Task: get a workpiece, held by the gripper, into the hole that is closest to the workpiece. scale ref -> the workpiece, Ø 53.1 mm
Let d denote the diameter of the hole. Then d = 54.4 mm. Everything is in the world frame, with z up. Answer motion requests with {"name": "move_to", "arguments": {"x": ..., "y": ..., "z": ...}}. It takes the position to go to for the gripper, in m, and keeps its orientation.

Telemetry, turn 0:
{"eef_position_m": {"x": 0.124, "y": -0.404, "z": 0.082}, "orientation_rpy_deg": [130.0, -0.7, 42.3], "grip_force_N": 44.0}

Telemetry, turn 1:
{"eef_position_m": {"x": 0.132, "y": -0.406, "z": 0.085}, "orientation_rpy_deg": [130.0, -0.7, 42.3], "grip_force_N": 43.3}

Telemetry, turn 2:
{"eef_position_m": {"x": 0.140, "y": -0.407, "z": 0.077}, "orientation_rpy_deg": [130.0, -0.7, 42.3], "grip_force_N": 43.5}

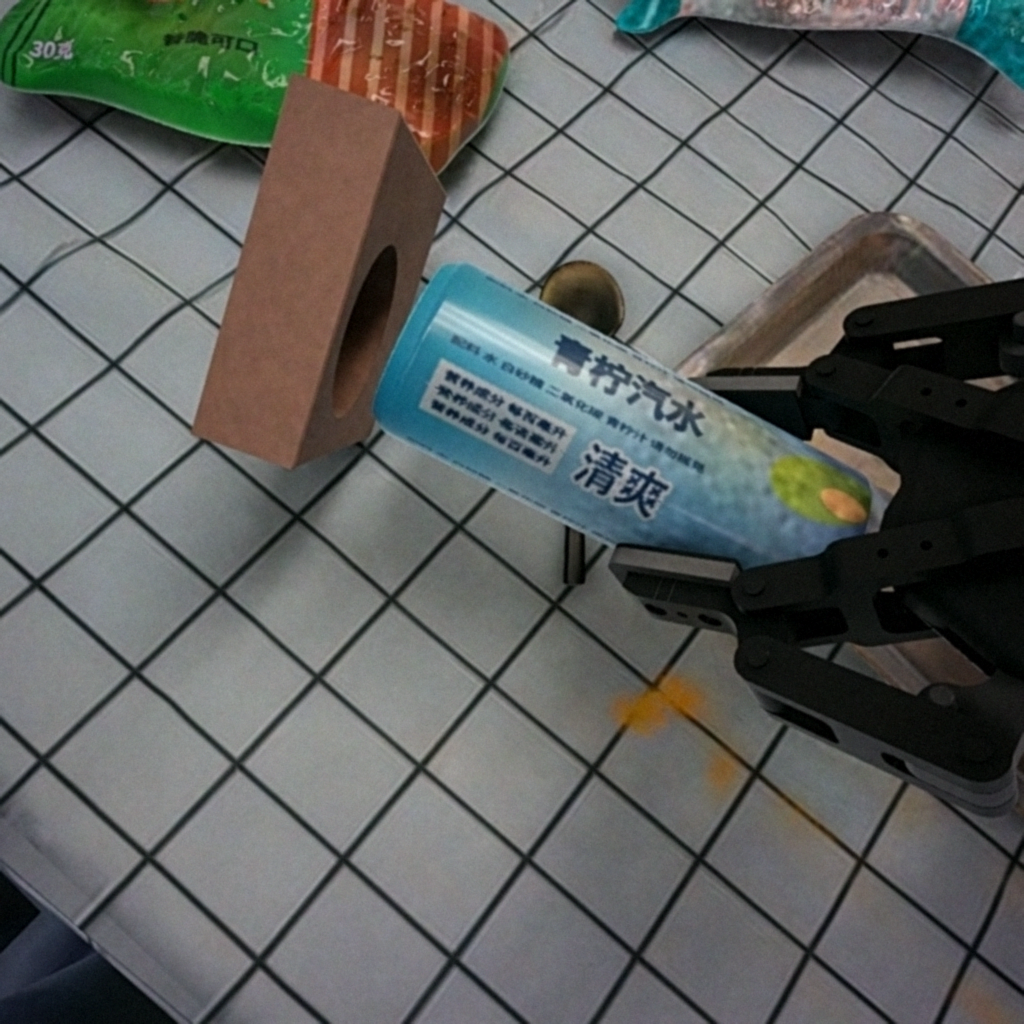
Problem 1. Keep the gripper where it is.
{"name": "move_to", "arguments": {"x": 0.140, "y": -0.407, "z": 0.077}}
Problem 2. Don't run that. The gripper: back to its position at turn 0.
{"name": "move_to", "arguments": {"x": 0.124, "y": -0.404, "z": 0.082}}
